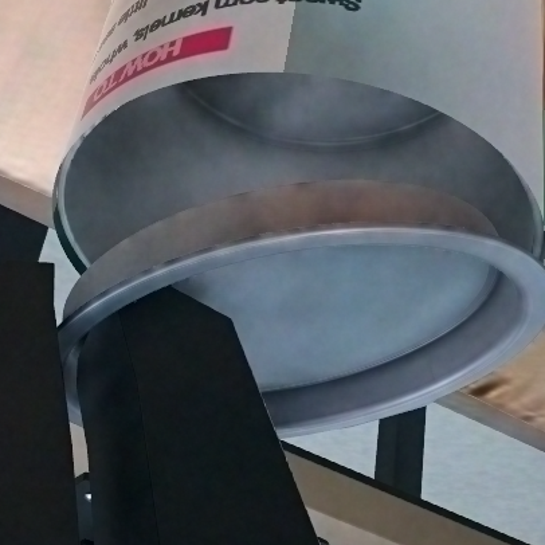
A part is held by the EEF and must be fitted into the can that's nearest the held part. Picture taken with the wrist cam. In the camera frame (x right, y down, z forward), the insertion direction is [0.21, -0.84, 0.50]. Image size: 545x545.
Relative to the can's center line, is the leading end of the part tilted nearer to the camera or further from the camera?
nearer
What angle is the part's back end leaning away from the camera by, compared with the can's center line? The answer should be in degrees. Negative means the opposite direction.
7.2
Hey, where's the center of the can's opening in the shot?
[286, 241]
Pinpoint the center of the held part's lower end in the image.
[274, 300]
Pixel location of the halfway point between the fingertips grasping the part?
[63, 305]
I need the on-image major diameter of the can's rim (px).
469 px
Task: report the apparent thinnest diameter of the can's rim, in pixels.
287 px
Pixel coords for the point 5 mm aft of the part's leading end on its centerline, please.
[280, 335]
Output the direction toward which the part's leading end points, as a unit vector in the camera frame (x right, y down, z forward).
[-0.09, -0.90, 0.42]
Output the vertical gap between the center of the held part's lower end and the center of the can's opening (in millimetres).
10 mm
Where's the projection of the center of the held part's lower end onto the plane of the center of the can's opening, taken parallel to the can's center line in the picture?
[283, 241]
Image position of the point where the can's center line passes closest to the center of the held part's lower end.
[277, 300]
